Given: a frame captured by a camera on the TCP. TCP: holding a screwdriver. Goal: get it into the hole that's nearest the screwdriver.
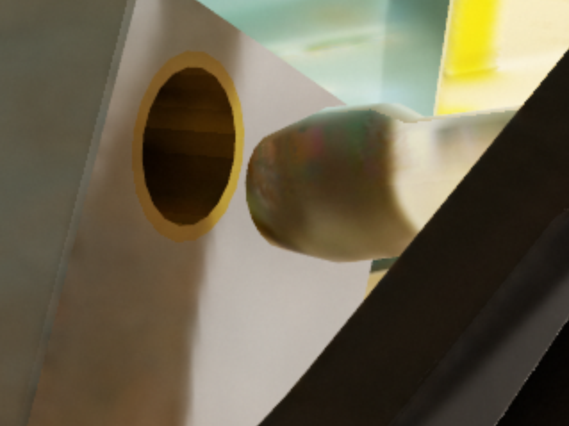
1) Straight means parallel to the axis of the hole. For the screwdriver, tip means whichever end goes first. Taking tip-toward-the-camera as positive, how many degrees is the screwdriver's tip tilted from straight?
-8 degrees

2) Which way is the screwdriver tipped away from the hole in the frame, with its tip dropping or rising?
dropping

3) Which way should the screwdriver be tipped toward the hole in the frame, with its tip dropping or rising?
rising

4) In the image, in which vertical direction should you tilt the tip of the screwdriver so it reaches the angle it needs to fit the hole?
Up

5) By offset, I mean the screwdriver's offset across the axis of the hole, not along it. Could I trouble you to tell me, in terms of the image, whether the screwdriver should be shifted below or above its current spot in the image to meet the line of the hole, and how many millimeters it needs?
Above, 3 mm

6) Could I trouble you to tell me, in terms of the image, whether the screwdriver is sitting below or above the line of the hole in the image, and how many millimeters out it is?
Below, 3 mm

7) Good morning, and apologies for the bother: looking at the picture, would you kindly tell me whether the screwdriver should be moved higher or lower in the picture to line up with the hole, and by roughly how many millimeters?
Higher, by 3 mm
